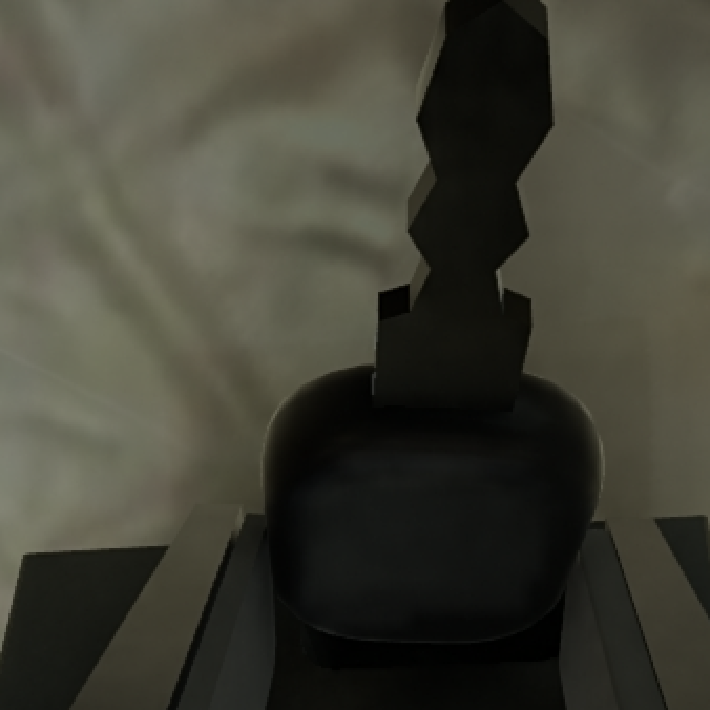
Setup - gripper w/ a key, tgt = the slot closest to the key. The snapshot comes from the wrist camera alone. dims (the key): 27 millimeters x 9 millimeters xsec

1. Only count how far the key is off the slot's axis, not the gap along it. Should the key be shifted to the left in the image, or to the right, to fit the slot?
It should be shifted to the right.
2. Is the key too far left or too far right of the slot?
left
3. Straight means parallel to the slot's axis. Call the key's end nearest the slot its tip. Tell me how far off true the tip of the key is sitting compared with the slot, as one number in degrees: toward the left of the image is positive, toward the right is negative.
9°
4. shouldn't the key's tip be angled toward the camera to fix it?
yes
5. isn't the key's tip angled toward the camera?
no
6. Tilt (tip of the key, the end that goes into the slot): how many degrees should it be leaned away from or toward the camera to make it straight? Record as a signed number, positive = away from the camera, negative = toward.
-7°
